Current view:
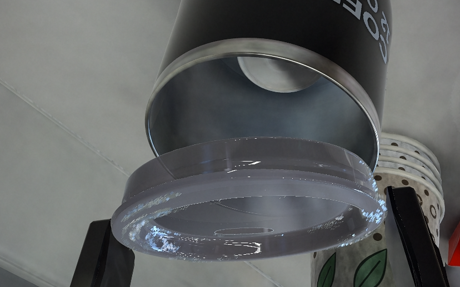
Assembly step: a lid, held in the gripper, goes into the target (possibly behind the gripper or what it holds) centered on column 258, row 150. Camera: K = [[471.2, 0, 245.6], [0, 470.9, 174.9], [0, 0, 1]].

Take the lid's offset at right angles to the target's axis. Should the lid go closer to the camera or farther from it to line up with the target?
Farther
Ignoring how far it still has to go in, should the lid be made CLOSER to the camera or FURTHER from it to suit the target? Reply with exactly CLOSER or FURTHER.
FURTHER
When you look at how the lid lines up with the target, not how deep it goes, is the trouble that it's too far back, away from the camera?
No
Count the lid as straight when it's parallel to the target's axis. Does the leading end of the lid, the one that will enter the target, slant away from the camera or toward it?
toward
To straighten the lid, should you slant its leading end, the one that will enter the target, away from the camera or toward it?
away
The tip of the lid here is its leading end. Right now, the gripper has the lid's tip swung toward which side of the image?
Left
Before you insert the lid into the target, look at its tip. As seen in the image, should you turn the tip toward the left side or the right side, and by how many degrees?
The right side, 15 degrees
